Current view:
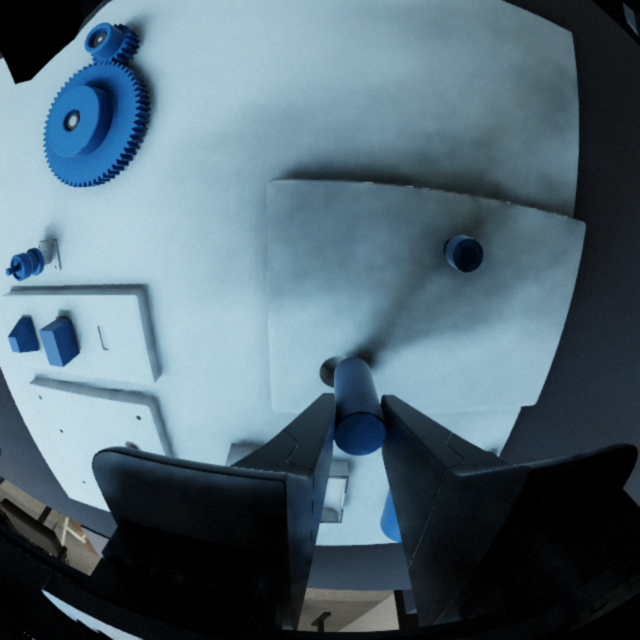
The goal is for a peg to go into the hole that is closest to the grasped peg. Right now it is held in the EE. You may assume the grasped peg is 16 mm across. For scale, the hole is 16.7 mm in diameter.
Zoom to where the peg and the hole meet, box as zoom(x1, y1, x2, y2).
zoom(250, 290, 460, 500)
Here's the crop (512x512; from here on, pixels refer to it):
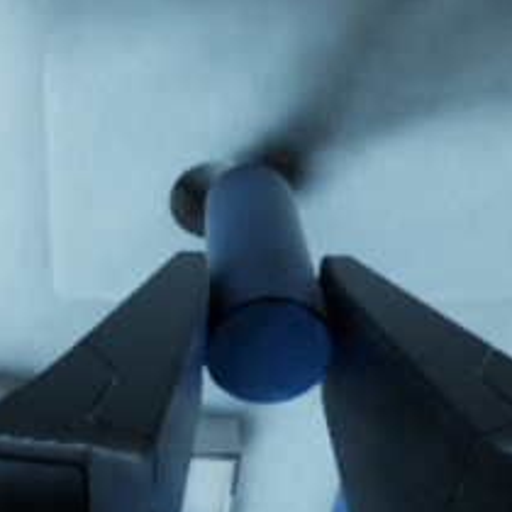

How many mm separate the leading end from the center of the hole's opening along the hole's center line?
4 mm

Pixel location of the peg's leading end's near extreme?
(244, 163)

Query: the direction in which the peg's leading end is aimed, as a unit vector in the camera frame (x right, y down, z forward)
[0.04, -0.22, 0.98]

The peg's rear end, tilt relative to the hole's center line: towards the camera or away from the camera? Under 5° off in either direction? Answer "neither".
towards

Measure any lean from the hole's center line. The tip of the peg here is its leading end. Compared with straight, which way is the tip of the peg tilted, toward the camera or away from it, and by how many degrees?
Away from the camera, 10°

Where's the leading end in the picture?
(249, 204)

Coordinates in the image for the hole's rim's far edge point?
(221, 238)

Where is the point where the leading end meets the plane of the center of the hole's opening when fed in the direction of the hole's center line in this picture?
(248, 194)

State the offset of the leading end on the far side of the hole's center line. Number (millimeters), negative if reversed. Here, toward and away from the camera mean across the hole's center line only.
-1

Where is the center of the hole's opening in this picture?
(215, 201)
